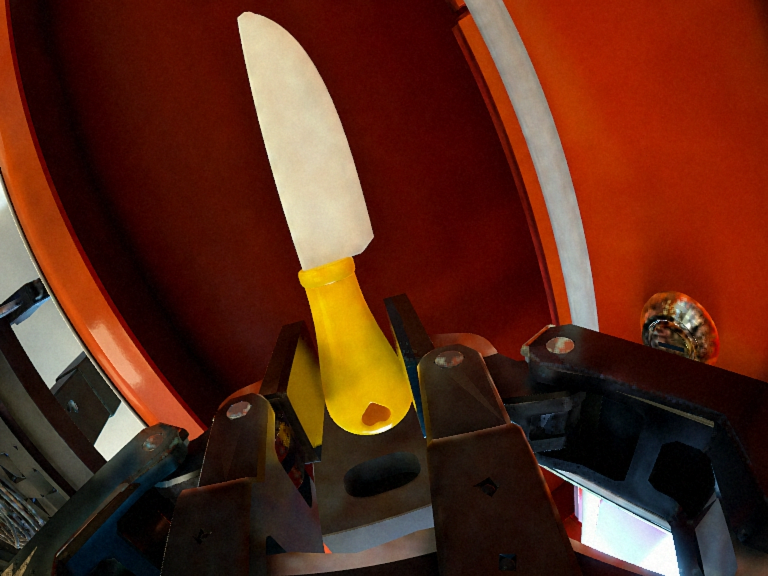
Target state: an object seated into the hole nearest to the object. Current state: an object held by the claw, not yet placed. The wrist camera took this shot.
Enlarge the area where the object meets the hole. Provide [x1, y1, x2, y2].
[140, 100, 560, 520]
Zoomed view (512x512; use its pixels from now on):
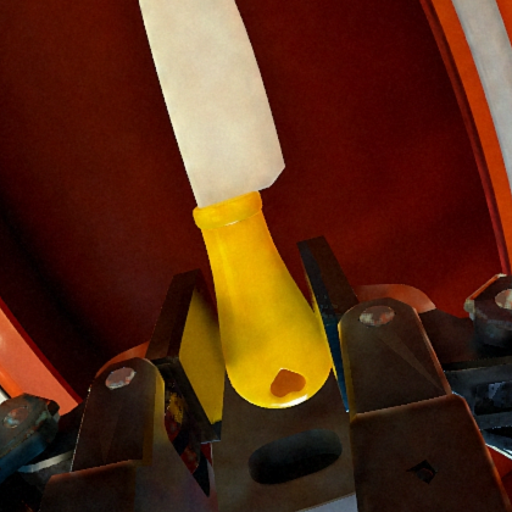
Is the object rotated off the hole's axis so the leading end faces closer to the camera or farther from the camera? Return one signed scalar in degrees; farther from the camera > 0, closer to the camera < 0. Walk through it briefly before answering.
Leading end at [292, 397]
50 mm back along its center line: [234, 223]
If it were straight, that would be at [235, 225]
The difference has a component of 2.2 px farther from the camera
At about 1.33 px/mm, that's 2.2 / 1.33 = 1.7 mm
Its rear end leans asin(1.7 / 50) = 2° that way, so its leading end points closer to the camera
Final answer: -2
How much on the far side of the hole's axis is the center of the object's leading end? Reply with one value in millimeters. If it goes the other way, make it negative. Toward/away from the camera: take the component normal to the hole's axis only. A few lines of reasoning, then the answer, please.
Leading end at [292, 397], hole at [294, 455]
Gap along the axis ≈ 17.7 mm
Pushed straight in, it lands at [306, 439]
Its miss has a component of 11.4 px farther from the camera
Scale that way ≈ 2.49 px/mm
Offset = 11.4 / 2.49 = 4.6 mm
Final answer: 4.6
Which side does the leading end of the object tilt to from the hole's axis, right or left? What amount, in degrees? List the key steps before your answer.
Leading end at [292, 397]
50 mm back along its center line: [234, 223]
If it were straight, that would be at [235, 225]
The difference has a component of 0.4 px left
At about 4.61 px/mm, that's 0.4 / 4.61 = 0.1 mm
Its rear end leans asin(0.1 / 50) = 0° that way
Final answer: 0°
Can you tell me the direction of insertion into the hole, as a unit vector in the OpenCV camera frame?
[0.24, 0.91, 0.33]
